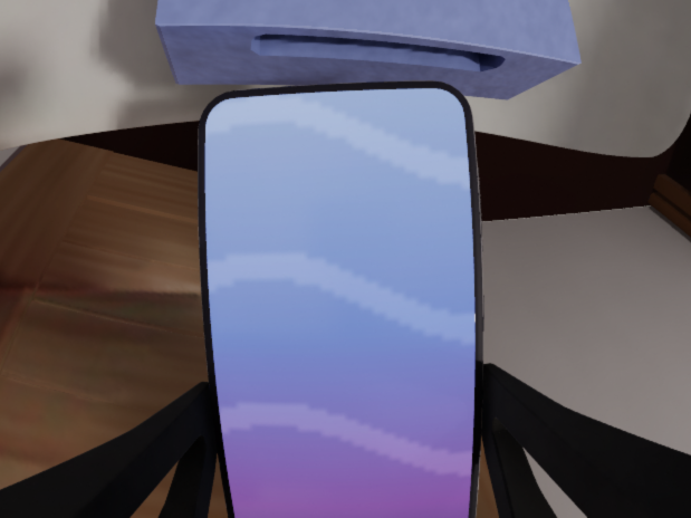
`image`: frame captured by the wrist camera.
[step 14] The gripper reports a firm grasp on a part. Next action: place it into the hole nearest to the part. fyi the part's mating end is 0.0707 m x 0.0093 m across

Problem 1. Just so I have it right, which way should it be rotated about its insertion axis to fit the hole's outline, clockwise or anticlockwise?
Clockwise
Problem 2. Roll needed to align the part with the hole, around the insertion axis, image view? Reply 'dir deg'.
cw 15
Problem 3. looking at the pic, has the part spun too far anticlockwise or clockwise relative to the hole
anticlockwise
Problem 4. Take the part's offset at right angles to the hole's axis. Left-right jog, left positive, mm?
-15 mm
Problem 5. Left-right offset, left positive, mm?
15 mm
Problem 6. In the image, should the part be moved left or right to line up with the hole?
Right
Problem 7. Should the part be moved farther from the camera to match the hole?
Yes
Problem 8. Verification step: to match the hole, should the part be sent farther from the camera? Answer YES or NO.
YES
